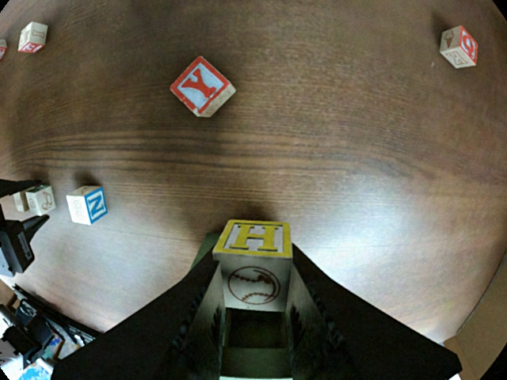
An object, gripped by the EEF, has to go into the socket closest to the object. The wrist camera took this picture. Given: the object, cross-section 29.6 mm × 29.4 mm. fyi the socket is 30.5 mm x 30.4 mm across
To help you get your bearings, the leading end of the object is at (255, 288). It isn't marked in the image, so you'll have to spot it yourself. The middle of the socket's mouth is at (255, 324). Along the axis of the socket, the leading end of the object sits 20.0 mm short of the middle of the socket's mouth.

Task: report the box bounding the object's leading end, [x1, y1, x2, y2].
[218, 267, 286, 312]
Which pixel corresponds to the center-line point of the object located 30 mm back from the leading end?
(255, 235)
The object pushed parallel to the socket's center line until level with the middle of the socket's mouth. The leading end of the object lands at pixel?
(255, 313)
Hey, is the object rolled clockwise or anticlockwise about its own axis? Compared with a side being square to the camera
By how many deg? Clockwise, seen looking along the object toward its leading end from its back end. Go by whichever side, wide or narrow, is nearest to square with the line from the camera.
clockwise, 6°
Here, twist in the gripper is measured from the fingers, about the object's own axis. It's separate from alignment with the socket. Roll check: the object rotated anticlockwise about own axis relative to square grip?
no
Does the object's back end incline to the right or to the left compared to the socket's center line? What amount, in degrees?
0°
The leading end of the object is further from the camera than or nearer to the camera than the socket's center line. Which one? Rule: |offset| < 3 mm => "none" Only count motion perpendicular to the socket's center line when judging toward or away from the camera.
further
